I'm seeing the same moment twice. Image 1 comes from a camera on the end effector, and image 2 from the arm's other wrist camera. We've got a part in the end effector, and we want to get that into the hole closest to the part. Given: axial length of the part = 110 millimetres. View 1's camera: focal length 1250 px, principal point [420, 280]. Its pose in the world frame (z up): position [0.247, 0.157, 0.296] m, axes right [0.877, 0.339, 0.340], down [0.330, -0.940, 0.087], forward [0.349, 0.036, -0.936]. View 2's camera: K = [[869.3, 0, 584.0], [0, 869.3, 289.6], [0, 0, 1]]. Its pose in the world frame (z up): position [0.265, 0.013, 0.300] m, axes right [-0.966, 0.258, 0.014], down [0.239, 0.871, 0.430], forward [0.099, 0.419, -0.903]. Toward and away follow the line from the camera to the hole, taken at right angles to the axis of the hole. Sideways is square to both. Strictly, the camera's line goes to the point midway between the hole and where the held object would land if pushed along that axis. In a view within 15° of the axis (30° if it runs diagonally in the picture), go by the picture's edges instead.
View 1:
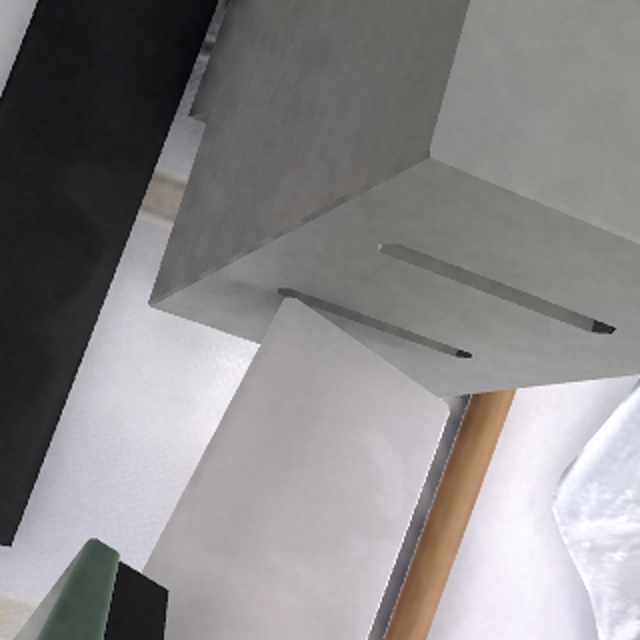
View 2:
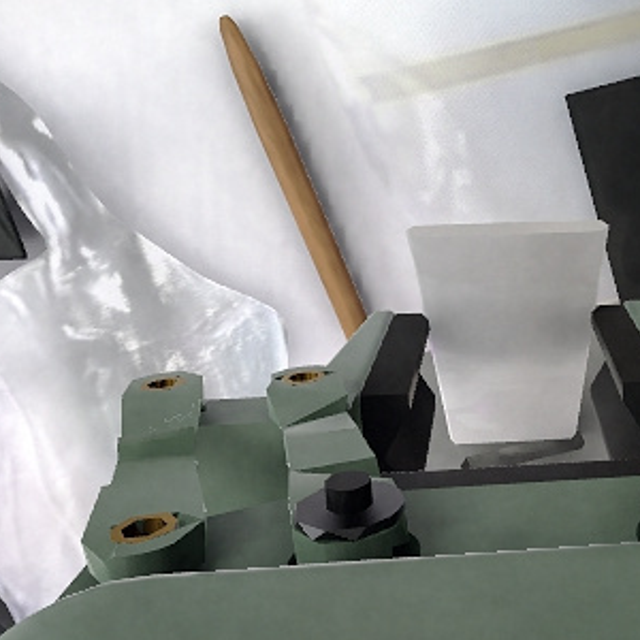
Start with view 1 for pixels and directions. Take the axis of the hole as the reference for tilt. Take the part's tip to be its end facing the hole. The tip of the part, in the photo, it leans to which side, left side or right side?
right

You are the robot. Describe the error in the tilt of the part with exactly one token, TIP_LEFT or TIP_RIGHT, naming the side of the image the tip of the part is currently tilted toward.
TIP_RIGHT

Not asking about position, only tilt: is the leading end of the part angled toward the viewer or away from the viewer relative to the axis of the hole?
Away

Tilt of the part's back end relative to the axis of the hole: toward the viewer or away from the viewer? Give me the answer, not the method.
Toward

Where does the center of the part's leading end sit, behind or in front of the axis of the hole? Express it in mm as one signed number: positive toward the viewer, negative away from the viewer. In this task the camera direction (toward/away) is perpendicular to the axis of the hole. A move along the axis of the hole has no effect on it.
-2.7

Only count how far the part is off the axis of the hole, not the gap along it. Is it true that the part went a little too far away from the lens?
Yes

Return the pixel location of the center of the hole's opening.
[376, 324]

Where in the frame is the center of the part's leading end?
[369, 356]

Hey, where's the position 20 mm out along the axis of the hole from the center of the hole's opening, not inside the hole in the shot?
[345, 436]

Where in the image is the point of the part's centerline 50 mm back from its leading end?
[261, 603]

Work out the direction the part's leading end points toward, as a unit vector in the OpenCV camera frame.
[0.29, -0.68, 0.67]

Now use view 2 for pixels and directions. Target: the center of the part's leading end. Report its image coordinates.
[513, 436]

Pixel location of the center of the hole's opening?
[522, 453]

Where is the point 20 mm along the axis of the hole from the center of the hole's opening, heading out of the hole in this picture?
[501, 407]

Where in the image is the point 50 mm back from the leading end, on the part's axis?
[511, 367]

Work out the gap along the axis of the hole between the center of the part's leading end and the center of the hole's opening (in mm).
5.2 mm

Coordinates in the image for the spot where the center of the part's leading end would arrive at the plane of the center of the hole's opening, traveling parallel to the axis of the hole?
[518, 447]

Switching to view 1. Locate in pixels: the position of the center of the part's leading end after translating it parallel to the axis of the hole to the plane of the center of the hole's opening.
[377, 327]
